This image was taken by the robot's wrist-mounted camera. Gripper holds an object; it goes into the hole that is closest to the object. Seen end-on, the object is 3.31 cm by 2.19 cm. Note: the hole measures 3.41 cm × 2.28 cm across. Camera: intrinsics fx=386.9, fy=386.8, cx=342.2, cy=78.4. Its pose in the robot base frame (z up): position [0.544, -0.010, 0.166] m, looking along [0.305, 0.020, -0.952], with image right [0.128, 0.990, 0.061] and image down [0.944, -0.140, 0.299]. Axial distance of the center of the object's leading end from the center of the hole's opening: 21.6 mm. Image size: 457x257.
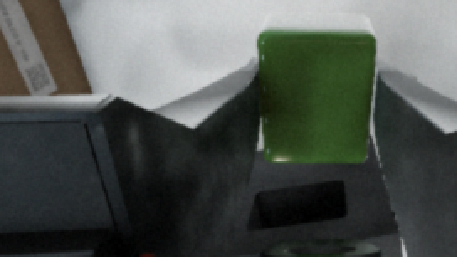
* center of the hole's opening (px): (298, 203)
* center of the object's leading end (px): (316, 146)
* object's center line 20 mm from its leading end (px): (316, 94)
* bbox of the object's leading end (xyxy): [264, 128, 366, 166]
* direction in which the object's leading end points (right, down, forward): [-0.04, 0.90, 0.43]
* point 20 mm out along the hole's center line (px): (288, 154)
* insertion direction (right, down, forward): [0.13, 0.94, 0.30]
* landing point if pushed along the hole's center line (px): (325, 199)

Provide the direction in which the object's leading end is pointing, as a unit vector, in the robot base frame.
[0.98, -0.16, -0.15]

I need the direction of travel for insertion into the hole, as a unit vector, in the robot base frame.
[1.00, 0.00, 0.00]

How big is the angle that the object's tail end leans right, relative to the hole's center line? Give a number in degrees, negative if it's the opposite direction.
8.1

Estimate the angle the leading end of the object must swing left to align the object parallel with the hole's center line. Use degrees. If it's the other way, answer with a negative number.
-8.1

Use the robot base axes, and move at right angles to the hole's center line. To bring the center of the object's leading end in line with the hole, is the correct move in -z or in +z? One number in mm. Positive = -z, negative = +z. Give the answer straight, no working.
0

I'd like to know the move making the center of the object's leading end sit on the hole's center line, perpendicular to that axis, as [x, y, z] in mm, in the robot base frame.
[0.0, -9.6, -0.1]

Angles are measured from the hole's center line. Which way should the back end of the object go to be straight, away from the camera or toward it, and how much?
Away from the camera, 9.6 degrees.

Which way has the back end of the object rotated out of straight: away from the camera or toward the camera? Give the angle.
Toward the camera, 9.6°
